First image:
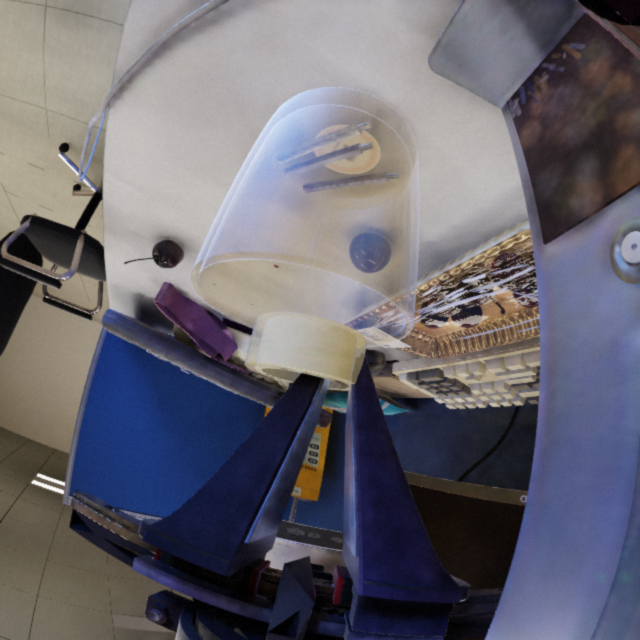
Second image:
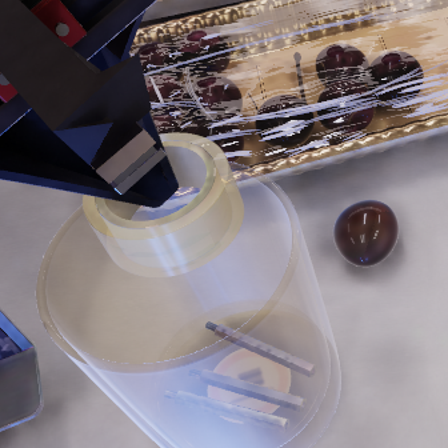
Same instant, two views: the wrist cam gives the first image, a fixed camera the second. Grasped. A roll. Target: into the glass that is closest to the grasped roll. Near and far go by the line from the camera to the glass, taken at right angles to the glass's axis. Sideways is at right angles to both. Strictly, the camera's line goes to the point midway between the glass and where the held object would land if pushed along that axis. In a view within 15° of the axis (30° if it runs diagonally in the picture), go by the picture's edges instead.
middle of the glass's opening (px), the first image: [299, 312]
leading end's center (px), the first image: [310, 332]
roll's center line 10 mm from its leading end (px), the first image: [305, 359]
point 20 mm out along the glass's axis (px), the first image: [286, 367]
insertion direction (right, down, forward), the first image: [0.20, -0.92, 0.32]
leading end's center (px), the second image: [175, 222]
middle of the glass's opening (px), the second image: [169, 253]
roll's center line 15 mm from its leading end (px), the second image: [158, 187]
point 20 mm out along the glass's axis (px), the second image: [144, 208]
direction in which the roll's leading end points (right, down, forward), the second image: [0.09, 0.63, 0.77]
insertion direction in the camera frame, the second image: [0.11, 0.61, 0.78]
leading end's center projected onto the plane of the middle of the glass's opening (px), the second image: [180, 232]
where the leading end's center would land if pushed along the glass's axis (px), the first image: [313, 321]
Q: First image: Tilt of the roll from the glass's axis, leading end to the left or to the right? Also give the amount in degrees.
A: left, 0.6°
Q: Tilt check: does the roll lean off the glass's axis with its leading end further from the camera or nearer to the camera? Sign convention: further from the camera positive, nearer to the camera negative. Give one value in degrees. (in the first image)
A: -1.2
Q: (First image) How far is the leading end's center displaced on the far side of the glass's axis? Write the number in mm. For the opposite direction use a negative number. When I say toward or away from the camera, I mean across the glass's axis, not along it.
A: 5.7
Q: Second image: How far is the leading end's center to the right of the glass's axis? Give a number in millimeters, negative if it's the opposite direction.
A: 5.8
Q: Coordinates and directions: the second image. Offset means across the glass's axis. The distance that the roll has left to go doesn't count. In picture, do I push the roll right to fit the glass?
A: No
